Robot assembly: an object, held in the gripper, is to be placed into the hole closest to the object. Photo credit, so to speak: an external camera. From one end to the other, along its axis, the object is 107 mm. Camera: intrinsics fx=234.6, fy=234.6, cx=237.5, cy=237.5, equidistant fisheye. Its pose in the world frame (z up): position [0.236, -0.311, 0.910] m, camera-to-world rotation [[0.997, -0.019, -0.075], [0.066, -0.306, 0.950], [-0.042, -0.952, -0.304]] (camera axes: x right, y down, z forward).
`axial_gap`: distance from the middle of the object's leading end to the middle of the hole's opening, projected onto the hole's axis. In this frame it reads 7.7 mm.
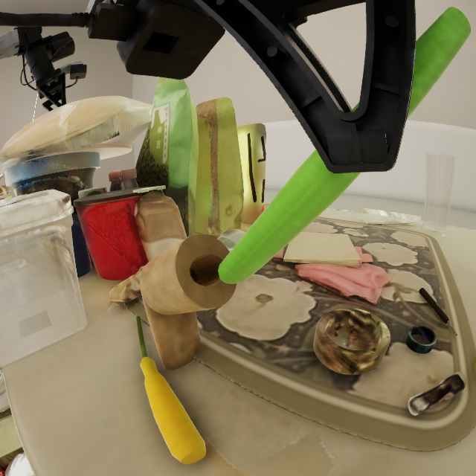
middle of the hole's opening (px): (209, 269)
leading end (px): (231, 273)
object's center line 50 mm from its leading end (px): (324, 176)
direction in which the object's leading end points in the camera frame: [-0.49, 0.58, 0.65]
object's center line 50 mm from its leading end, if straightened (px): (360, 228)
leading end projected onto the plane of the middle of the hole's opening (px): (219, 277)
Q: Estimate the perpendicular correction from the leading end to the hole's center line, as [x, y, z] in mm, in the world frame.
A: [-3.6, -1.2, 4.2]
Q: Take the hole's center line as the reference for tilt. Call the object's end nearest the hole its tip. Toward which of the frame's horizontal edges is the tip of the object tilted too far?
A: Toward the bottom edge
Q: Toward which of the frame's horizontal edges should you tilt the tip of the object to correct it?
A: Toward the top edge
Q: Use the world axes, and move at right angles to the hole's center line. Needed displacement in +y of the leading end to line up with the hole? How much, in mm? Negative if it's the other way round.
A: -1.2
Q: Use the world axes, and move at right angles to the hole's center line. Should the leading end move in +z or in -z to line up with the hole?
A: +z
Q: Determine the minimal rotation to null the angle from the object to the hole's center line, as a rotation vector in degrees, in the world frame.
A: [9, 16, 2]
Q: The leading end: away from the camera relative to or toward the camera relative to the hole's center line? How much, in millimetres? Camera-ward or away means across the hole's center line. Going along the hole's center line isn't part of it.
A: away, 3.6 mm
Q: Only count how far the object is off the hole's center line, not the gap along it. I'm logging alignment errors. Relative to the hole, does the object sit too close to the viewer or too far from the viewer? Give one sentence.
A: It sits too far from the viewer.
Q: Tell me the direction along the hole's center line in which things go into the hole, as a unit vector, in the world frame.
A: [-0.73, 0.49, -0.48]
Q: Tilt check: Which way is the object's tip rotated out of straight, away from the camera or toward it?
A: The tip is rotated 4.8° away from the camera.
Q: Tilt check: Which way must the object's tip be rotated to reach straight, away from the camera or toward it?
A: The tip must be rotated 4.8° toward the camera.
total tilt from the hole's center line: 18.6°
